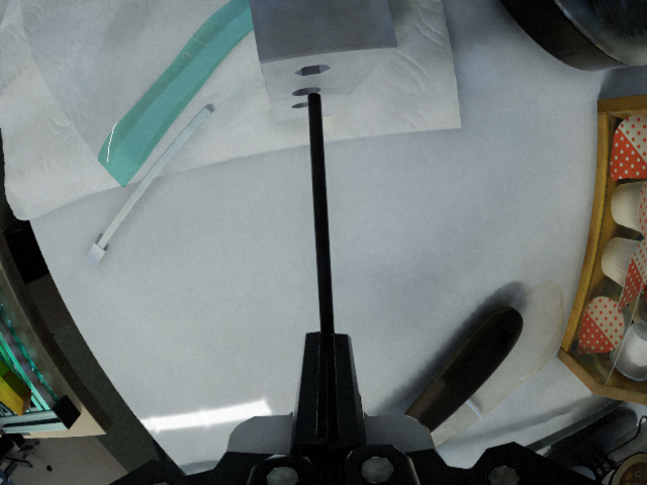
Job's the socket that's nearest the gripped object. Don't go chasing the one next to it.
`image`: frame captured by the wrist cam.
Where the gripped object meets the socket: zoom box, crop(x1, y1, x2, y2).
crop(240, 30, 400, 190)
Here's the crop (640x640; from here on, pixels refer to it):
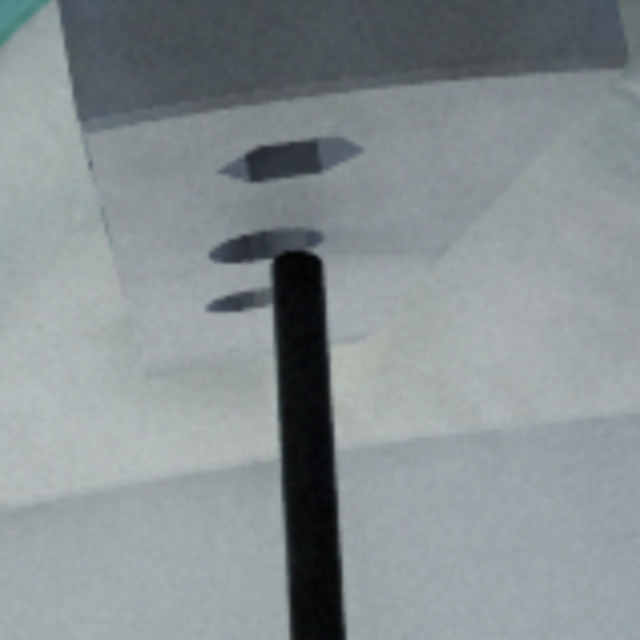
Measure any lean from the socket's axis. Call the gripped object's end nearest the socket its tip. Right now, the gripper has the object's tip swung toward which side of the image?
Right
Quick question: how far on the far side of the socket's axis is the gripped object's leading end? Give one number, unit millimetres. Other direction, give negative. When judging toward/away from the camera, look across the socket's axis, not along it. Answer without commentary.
0.4
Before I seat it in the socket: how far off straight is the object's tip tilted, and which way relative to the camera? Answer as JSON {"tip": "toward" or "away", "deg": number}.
{"tip": "away", "deg": 14}
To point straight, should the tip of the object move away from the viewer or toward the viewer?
toward
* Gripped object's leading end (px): (297, 265)
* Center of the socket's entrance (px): (267, 245)
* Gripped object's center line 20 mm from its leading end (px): (313, 552)
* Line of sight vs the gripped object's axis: 66°
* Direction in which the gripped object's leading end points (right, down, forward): [-0.06, -1.00, -0.02]
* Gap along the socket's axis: 1.7 mm
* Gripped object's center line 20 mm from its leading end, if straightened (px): (350, 554)
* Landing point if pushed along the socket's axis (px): (293, 242)
